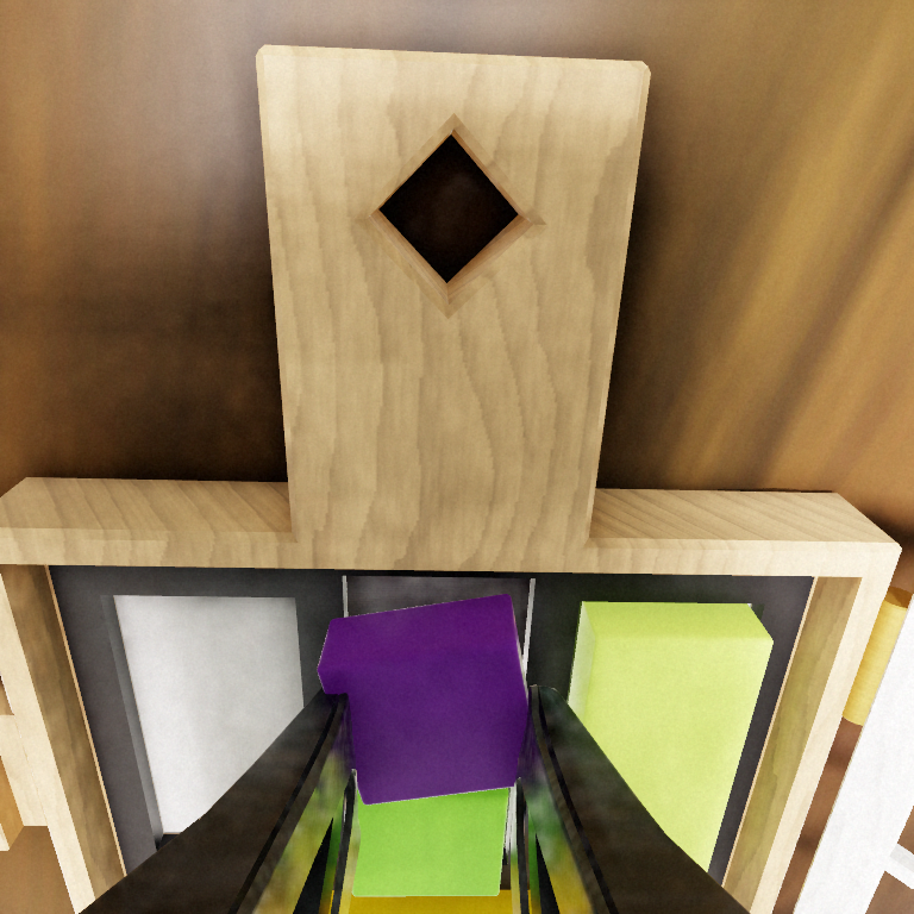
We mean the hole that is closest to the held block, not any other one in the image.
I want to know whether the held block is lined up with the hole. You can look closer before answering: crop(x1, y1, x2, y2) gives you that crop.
crop(260, 500, 660, 900)
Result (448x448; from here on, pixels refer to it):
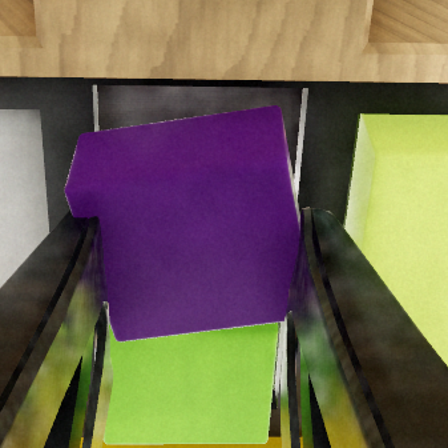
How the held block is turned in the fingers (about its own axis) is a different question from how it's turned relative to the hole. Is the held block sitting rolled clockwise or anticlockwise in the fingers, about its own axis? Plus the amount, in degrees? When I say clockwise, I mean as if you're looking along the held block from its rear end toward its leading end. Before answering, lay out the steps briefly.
Across its leading end, its midline runs from (102, 208) to (294, 182)
Square in the fingers, that would run from (99, 192) to (295, 198)
So it's rolled about 12° anticlockwise
=> Anticlockwise, 12°
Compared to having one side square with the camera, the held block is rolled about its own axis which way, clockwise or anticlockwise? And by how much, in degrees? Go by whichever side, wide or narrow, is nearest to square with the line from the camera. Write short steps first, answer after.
Across its leading end, its midline runs from (102, 208) to (294, 182)
Square to the camera, that would run from (99, 191) to (294, 199)
So it's rolled about 13° anticlockwise
=> Anticlockwise, 13°
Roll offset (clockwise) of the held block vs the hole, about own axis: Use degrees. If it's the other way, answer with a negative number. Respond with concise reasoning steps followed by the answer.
Across its leading end, its midline runs from (102, 208) to (294, 182)
Matched to the hole, that would run from (99, 192) to (295, 198)
So it's rolled about 12° anticlockwise
=> -12
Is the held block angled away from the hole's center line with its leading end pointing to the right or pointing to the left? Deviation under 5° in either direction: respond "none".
none
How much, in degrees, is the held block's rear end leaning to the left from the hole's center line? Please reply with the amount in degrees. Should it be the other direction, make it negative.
2
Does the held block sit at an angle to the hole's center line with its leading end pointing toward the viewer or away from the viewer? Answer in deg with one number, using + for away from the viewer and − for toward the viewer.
-1
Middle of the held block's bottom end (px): (197, 195)
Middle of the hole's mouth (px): (198, 172)
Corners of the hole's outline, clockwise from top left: (91, 84), (309, 87), (293, 250), (98, 248)
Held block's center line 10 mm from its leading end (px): (195, 251)
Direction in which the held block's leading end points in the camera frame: [0.00, -0.42, 0.91]
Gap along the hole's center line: 4.8 mm
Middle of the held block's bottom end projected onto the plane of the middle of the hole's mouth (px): (197, 172)
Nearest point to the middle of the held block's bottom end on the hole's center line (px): (198, 195)
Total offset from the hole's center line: 0.1 mm
